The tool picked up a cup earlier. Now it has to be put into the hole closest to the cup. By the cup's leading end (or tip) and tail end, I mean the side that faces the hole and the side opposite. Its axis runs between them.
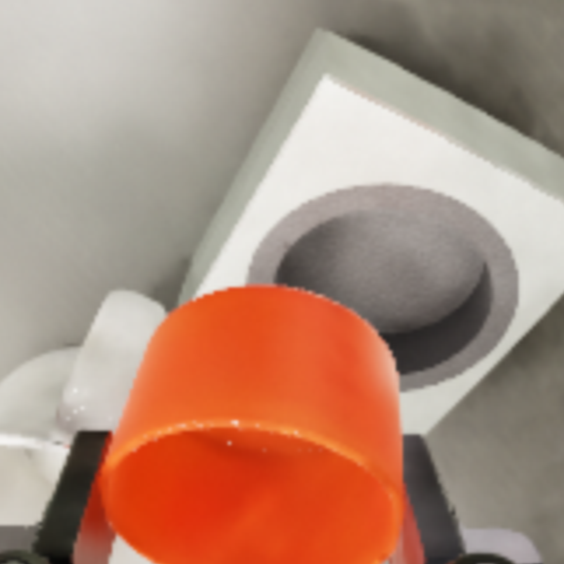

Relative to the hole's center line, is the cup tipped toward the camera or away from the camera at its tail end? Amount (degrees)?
0°
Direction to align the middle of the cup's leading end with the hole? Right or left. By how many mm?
24.0 mm right
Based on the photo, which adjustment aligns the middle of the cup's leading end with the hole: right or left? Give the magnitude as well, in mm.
24.0 mm right
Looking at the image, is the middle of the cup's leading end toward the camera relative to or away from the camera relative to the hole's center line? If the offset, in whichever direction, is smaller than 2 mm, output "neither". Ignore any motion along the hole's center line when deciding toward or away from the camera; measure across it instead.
toward
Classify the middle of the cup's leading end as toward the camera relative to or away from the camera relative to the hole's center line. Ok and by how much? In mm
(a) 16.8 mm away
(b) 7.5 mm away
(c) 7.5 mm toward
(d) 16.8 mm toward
d
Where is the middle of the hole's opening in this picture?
(382, 299)
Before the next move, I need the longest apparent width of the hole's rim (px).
220
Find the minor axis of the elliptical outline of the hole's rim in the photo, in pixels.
167
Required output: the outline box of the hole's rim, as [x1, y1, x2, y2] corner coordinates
[272, 208, 492, 376]
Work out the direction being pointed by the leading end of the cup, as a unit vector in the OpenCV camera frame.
[0.15, -0.63, 0.76]
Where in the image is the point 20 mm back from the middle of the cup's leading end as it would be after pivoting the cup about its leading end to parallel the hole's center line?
(259, 453)
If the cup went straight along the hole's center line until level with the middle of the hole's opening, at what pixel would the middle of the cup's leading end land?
(288, 242)
